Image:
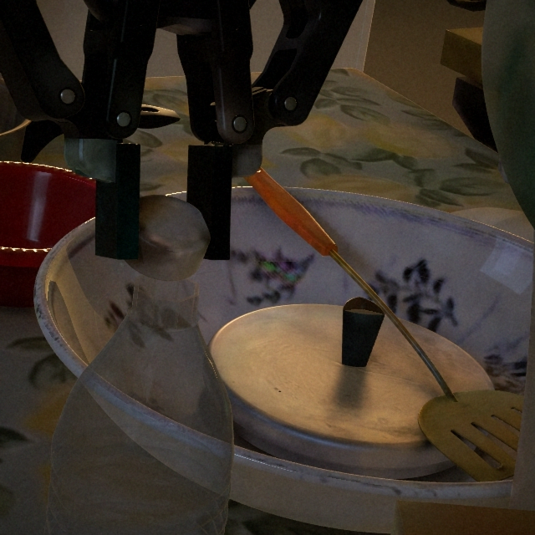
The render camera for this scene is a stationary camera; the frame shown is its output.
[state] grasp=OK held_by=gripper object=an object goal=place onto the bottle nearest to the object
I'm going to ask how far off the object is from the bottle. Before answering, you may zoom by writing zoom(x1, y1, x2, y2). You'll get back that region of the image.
zoom(50, 180, 200, 330)
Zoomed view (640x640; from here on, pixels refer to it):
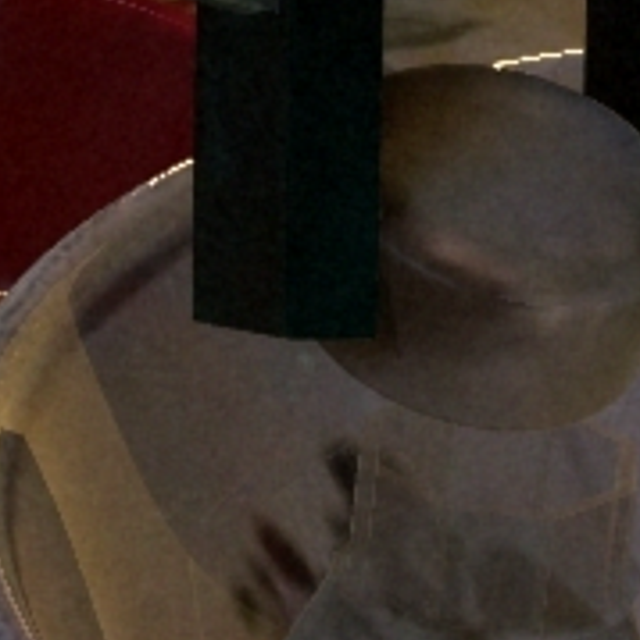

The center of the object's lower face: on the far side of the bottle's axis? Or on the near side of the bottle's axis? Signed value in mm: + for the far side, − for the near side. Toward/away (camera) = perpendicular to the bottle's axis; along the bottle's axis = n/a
-5

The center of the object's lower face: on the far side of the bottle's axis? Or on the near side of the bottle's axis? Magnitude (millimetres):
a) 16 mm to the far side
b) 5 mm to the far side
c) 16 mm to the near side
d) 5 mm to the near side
d

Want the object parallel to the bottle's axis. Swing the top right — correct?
no

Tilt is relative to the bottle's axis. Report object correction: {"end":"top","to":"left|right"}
{"end":"top","to":"left"}

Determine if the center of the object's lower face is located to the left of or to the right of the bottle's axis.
left

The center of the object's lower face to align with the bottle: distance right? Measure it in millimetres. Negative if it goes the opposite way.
4

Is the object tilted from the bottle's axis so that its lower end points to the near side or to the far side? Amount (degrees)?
far side, 16 degrees
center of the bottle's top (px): (499, 452)
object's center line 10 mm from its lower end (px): (497, 215)
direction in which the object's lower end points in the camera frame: [-0.30, 0.72, 0.63]
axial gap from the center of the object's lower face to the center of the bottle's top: 14 mm
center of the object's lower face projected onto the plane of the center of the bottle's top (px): (444, 472)
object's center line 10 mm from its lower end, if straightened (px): (477, 192)
